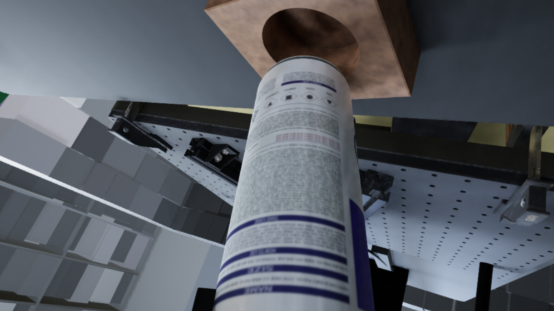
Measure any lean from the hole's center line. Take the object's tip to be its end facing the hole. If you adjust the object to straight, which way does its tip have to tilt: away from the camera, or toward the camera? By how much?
Toward the camera, 24 degrees
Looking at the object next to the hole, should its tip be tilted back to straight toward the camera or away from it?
Its tip should be tilted back toward the camera.
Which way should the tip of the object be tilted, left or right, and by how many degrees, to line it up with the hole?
Right, 10 degrees
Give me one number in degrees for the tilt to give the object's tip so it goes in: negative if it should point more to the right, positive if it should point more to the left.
-10°
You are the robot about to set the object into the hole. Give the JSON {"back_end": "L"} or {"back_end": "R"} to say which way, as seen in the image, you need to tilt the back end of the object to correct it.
{"back_end": "L"}
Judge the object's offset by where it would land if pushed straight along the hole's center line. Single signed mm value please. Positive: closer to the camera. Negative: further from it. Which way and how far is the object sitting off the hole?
-23
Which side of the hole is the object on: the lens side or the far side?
the far side
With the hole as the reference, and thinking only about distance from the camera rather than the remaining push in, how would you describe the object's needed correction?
Closer to the camera
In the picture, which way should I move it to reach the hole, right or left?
left
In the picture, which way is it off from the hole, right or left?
right
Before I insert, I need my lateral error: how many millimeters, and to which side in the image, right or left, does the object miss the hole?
6 mm, right
